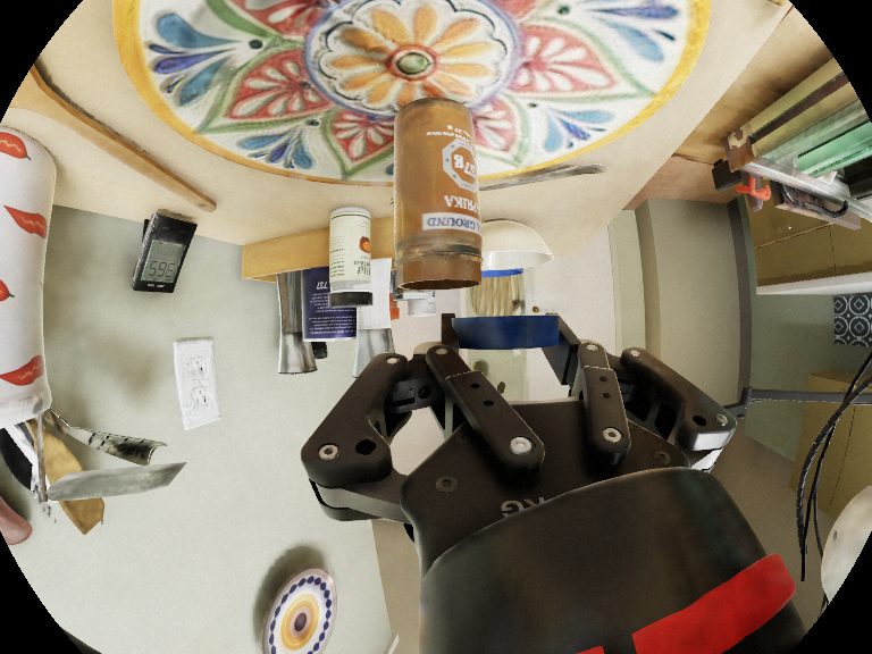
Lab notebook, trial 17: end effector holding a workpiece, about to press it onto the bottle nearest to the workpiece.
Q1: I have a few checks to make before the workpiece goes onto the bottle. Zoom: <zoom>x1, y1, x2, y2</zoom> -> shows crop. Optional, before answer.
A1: <zoom>310, 110, 700, 500</zoom>
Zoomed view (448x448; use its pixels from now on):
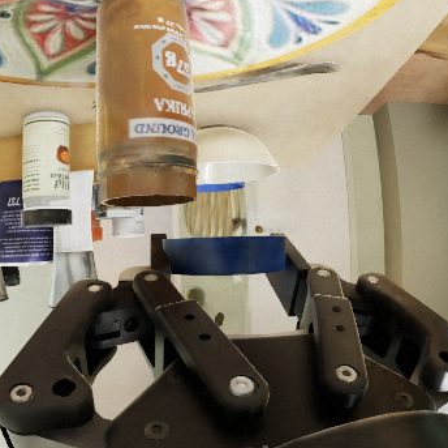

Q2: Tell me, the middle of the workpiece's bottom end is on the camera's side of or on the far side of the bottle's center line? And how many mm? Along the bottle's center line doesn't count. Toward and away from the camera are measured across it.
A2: Hard to tell from this view: probably between 19.0 mm to the camera's side and 1.0 mm to the camera's side. A closer look or another angle would help.

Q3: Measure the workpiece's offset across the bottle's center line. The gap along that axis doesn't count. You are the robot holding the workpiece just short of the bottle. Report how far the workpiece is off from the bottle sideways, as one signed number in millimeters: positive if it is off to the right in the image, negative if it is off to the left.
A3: +31.7 mm

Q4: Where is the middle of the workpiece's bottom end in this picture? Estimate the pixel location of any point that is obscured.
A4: (224, 237)

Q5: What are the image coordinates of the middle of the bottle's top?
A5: (149, 202)

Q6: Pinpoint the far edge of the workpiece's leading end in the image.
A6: (218, 238)

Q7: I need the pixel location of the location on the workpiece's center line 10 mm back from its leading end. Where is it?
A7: (224, 261)

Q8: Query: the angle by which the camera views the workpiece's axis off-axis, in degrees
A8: 89°

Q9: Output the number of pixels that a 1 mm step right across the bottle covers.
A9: 2.2

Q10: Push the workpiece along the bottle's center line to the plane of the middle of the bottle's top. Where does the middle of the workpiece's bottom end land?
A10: (221, 194)
